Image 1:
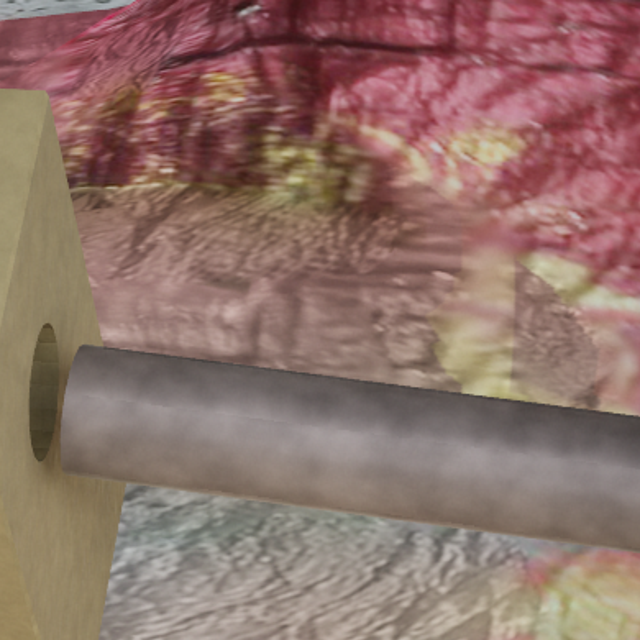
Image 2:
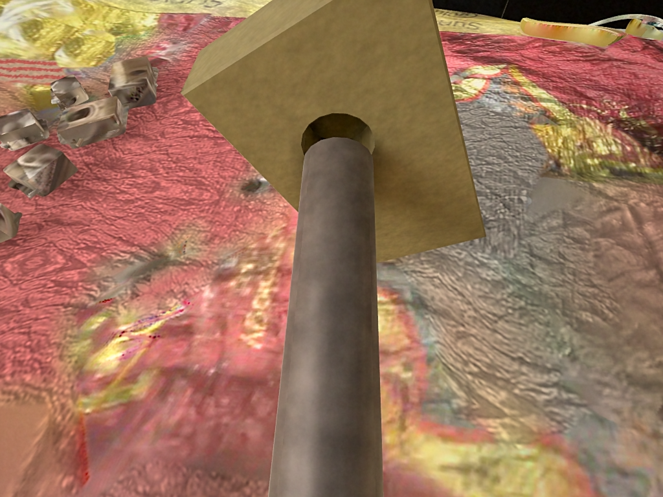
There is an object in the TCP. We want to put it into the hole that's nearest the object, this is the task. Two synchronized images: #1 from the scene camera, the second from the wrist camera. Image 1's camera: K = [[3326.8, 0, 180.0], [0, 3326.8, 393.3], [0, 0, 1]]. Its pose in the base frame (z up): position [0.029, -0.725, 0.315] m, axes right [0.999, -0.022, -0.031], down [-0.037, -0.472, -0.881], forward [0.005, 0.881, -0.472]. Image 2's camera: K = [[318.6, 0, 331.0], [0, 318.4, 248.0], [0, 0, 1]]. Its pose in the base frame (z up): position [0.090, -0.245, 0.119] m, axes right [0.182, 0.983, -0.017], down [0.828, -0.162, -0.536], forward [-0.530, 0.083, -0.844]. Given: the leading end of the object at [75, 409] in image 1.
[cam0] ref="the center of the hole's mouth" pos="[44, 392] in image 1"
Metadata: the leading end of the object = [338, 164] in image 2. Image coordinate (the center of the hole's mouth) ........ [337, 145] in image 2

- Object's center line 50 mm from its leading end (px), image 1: [367, 448]
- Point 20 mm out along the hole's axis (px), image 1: [160, 399]
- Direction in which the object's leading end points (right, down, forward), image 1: [-0.98, -0.13, 0.16]
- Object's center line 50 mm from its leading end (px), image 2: [332, 317]
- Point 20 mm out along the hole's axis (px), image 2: [337, 192]
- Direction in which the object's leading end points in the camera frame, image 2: [0.04, -0.88, 0.48]
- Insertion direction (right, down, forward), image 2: [0.02, -0.84, 0.54]
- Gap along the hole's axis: 5.2 mm
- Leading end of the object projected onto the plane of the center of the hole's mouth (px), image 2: [338, 153]
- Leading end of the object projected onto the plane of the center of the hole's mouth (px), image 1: [45, 407]
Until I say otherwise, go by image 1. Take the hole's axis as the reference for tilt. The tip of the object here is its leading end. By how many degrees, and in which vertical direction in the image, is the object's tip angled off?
4° up
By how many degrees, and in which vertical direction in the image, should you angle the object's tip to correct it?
4° down
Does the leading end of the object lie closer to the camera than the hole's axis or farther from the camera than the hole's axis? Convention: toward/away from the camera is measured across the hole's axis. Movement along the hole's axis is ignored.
Farther
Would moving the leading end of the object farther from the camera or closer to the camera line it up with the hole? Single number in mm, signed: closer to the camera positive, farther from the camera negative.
1.7
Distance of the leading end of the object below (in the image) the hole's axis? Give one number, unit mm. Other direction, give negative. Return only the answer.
2.6
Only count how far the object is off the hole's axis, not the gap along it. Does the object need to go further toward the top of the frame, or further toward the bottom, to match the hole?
Further toward the top
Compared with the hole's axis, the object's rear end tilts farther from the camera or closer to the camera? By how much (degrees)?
Farther, 1°
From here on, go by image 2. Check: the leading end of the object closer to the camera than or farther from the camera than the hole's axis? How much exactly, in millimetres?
Farther, 3.1 mm
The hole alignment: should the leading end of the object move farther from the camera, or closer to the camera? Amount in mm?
Closer, 3.1 mm
